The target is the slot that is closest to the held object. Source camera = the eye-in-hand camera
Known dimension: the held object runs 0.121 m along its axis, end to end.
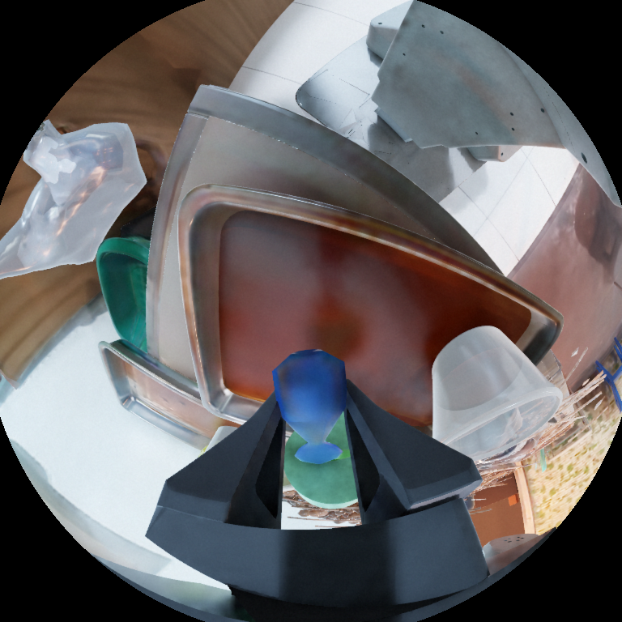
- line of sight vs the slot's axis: 18.6°
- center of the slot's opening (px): [333, 455]
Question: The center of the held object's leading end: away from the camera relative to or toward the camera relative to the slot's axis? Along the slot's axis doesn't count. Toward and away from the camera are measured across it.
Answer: toward
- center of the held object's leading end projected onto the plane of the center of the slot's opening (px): [319, 462]
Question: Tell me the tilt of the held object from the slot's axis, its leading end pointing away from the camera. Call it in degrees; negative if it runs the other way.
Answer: 0.2
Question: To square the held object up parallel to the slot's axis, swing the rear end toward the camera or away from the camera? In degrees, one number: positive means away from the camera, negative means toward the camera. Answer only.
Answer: 0.2
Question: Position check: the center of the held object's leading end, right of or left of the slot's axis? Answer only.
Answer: left
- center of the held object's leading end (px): [319, 462]
